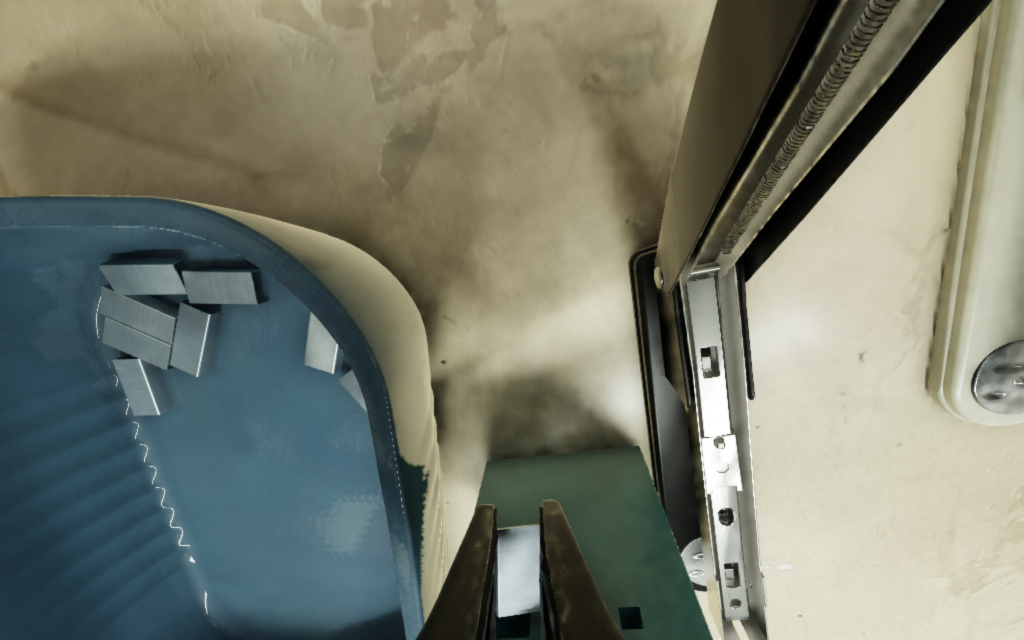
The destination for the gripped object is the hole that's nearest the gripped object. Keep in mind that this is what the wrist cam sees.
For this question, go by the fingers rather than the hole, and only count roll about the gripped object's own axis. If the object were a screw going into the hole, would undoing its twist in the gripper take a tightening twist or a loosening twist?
It would take a tightening twist of 9 degrees.
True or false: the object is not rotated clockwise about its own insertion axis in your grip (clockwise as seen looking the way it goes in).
True
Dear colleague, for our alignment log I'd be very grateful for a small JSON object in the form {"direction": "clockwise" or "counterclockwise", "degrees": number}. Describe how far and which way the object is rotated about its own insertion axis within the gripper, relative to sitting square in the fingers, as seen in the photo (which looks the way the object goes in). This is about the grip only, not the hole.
{"direction": "counterclockwise", "degrees": 9}
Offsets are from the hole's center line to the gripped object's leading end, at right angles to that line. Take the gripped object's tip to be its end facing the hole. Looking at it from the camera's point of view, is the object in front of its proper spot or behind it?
behind
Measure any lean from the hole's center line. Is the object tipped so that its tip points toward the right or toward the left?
Its tip points toward the left.
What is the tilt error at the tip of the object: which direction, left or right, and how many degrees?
Left, 10°
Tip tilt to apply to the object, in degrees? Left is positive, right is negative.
-10°
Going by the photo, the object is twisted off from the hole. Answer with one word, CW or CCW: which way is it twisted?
CCW
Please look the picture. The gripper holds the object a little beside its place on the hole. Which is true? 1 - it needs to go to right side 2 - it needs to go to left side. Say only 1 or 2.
2
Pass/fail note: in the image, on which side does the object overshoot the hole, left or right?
Right
